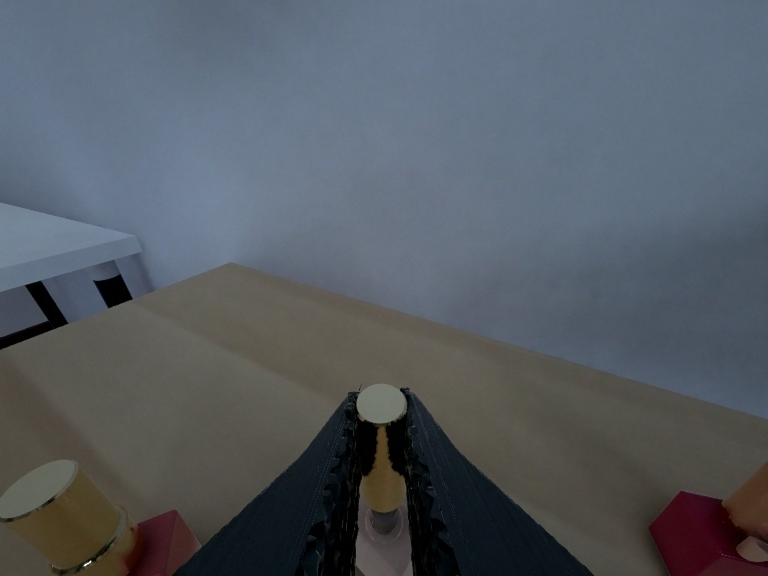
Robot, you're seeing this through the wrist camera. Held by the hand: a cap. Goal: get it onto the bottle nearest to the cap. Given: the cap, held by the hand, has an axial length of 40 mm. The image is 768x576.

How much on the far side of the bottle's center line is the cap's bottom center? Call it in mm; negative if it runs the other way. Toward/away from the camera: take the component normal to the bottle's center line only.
-2.0
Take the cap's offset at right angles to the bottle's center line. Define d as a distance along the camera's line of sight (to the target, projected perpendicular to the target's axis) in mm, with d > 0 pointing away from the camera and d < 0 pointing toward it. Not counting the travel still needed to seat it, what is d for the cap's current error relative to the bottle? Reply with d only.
-2.0
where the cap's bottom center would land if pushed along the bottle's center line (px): [384, 512]
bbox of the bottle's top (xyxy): [370, 490, 397, 522]
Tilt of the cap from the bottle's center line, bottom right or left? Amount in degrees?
right, 0.9°
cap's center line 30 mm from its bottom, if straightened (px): [383, 426]
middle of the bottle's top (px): [384, 505]
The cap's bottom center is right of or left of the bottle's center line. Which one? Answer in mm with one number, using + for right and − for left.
0.0
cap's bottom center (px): [383, 484]
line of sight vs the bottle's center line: 24.4°
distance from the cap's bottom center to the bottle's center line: 2.0 mm
